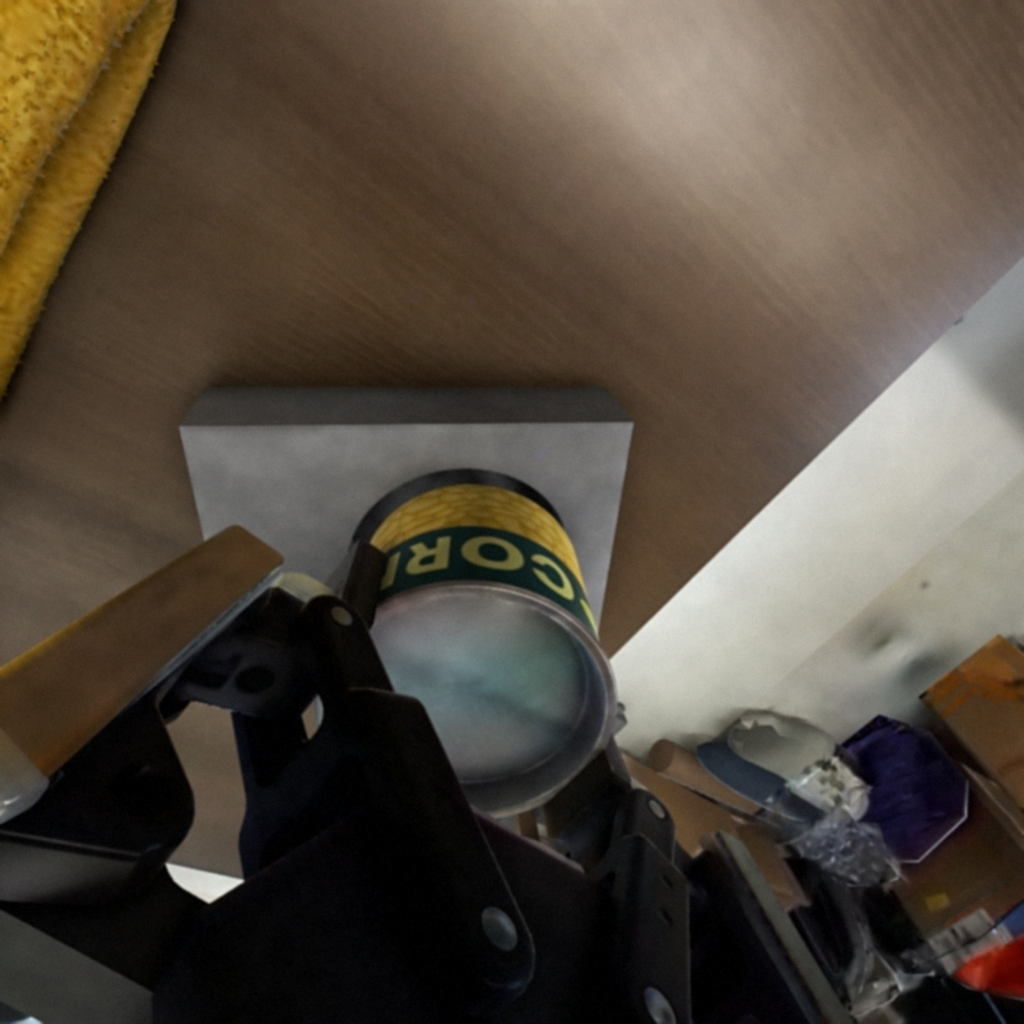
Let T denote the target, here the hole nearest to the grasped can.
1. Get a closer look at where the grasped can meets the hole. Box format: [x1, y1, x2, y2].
[260, 330, 720, 790]
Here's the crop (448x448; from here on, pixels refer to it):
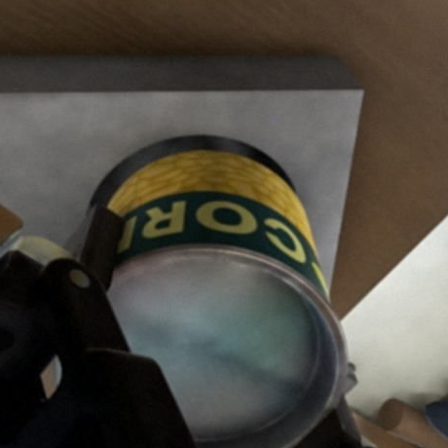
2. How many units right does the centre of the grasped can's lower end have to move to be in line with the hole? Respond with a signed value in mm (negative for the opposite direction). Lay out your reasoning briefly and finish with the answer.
Leading end at [205, 246], hole at [195, 230]
Gap along the axis ≈ 7.1 mm
Pushed straight in, it lands at [203, 233]
Its miss has a component of 7.3 px right
Scale that way ≈ 3.2 px/mm
Offset = 7.3 / 3.2 = 2.3 mm
=> -2.3
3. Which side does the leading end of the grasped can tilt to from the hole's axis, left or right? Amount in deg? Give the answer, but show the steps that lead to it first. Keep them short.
Leading end at [205, 246]
50 mm back along its center line: [202, 357]
If it were straight, that would be at [228, 374]
The difference has a component of 22.6 px left
At about 4.27 px/mm, that's 22.6 / 4.27 = 5.3 mm
Its back end leans asin(5.3 / 50) = 6° that way, so its leading end points right
=> Right, 6 degrees
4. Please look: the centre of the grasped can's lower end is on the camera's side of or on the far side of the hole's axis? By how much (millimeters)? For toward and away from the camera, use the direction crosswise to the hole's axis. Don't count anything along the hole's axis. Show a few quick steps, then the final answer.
Leading end at [205, 246], hole at [195, 230]
Gap along the axis ≈ 7.1 mm
Pushed straight in, it lands at [203, 233]
Its miss has a component of 3.5 px away from the camera
Scale that way ≈ 2.56 px/mm
Offset = 3.5 / 2.56 = 1.4 mm
=> Far side, 1.4 mm
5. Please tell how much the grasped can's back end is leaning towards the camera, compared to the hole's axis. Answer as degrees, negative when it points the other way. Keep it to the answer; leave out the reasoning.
8
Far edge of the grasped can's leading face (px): [218, 330]
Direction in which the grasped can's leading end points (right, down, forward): [-0.04, -0.41, 0.91]
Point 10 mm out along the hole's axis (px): [198, 250]
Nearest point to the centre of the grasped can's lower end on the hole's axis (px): [197, 244]
